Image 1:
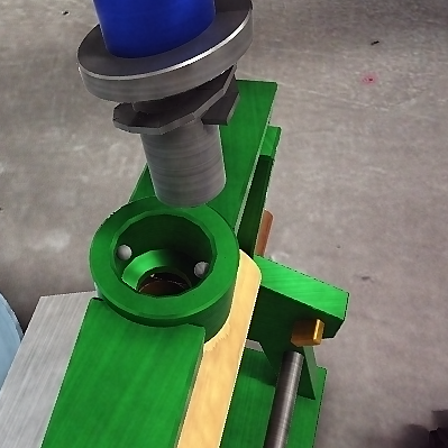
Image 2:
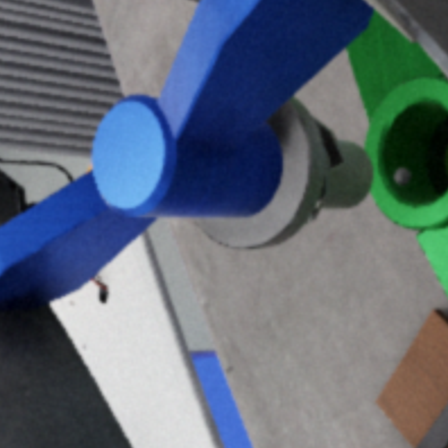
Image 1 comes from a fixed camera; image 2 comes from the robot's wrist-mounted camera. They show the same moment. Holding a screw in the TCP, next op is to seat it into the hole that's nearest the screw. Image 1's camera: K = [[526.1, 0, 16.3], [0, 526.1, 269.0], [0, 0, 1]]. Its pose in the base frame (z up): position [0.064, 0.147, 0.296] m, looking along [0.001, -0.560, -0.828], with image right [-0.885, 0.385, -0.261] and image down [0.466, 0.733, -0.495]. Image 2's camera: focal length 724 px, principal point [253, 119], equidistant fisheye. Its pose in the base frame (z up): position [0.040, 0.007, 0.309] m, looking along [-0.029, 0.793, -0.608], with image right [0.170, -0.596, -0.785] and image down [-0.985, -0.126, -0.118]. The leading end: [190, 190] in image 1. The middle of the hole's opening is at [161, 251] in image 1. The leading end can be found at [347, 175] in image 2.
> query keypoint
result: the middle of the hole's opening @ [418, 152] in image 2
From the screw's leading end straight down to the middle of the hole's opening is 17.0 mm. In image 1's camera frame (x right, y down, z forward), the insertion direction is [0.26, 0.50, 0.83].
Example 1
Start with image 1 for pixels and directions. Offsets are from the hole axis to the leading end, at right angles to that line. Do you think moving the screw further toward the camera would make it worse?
No

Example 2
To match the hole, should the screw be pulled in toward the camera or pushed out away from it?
Pulled in

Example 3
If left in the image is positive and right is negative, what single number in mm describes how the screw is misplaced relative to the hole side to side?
-5.5 mm

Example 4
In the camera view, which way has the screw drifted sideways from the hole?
To the right

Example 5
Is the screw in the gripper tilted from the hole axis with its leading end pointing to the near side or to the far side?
Near side

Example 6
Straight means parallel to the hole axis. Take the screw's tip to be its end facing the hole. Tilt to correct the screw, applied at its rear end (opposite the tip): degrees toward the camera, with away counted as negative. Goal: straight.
11°

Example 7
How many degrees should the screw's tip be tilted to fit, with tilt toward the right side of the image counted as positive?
-8°

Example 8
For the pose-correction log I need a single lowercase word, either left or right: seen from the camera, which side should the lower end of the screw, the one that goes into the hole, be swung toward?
left
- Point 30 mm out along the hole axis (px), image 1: [155, 152]
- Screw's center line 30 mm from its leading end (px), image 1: [158, 30]
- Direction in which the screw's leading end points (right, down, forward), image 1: [0.37, 0.65, 0.67]
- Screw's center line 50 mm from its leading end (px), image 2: [140, 156]
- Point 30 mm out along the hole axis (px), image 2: [302, 136]
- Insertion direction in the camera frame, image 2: [0.78, 0.12, 0.61]
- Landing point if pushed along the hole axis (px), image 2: [408, 181]
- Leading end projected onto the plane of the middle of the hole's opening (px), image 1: [189, 242]
